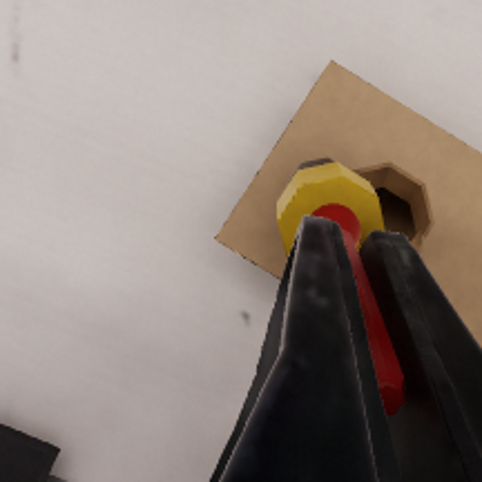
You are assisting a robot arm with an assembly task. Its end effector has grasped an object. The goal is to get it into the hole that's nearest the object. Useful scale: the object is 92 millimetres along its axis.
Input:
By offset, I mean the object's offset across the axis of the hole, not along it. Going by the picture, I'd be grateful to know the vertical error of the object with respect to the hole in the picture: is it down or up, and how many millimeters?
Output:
Up, 5.2 mm

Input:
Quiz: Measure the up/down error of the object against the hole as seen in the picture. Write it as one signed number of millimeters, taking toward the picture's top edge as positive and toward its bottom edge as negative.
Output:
+5.2 mm

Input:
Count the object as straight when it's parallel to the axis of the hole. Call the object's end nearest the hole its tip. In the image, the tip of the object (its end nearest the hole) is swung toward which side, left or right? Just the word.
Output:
left

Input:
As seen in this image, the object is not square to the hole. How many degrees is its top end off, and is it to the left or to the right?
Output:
7 degrees, to the right

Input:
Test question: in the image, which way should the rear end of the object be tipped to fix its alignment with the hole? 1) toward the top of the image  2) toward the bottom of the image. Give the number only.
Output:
1

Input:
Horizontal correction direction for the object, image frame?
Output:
right

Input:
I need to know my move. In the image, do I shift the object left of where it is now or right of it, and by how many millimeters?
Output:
Right of it, 15.2 mm

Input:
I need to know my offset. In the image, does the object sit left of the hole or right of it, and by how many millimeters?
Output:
Left of it, 15.2 mm
